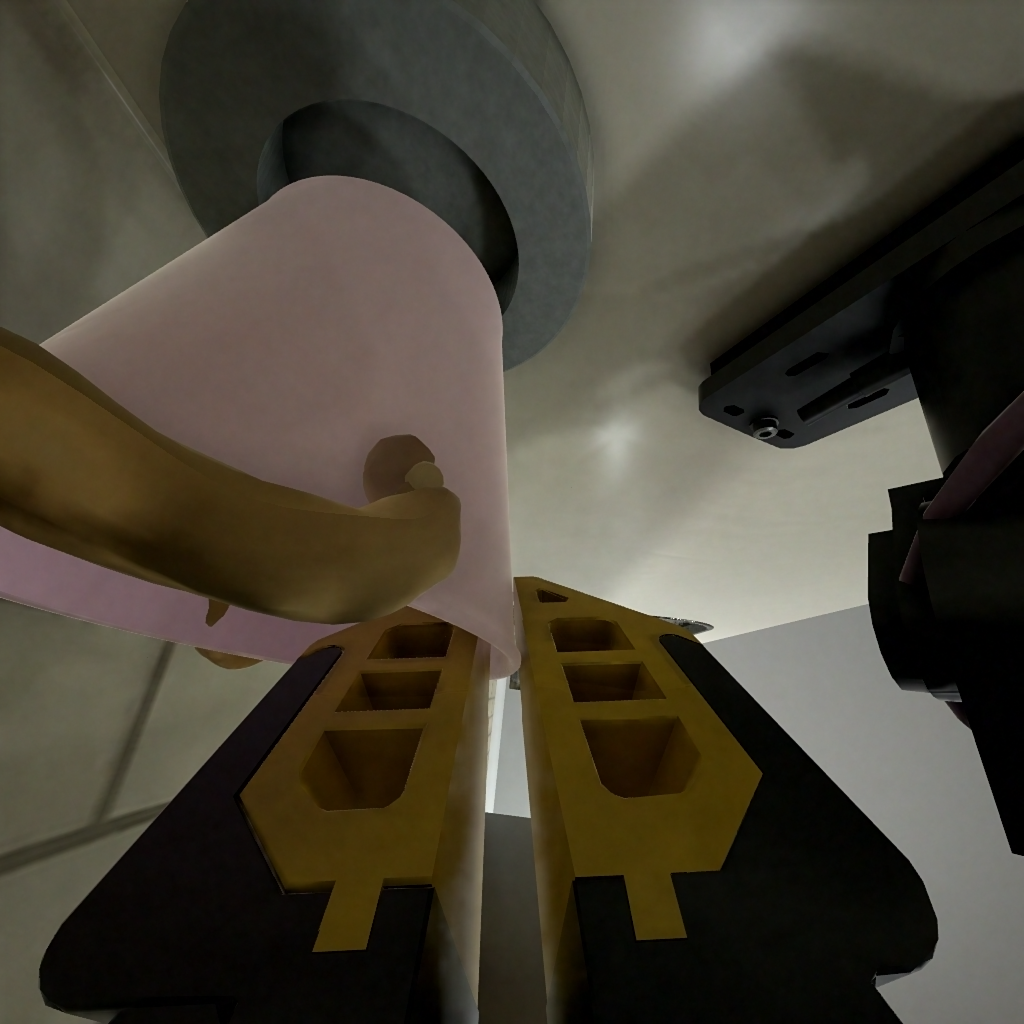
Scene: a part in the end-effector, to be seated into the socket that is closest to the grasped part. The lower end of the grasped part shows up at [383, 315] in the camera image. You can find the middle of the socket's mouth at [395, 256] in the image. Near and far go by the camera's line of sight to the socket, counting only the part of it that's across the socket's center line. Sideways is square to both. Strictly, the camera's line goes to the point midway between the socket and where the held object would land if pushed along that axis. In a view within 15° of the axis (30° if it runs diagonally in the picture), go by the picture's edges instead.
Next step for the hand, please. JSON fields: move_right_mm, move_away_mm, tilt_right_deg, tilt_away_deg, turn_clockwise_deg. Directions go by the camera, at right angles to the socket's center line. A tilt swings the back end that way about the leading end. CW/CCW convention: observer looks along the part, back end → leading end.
{"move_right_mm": -1.3, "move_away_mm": 1.7, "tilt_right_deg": 4, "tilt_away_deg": 6, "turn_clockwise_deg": 0}
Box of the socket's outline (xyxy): [257, 99, 518, 347]
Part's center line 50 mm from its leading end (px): [325, 454]
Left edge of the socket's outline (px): [256, 188]
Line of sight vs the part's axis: 43 degrees
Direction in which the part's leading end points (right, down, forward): [0.13, -0.87, 0.48]

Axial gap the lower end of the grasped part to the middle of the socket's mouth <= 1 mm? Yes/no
No
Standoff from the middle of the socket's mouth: 25.2 mm
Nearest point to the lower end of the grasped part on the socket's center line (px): [377, 317]
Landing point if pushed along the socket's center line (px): [400, 254]
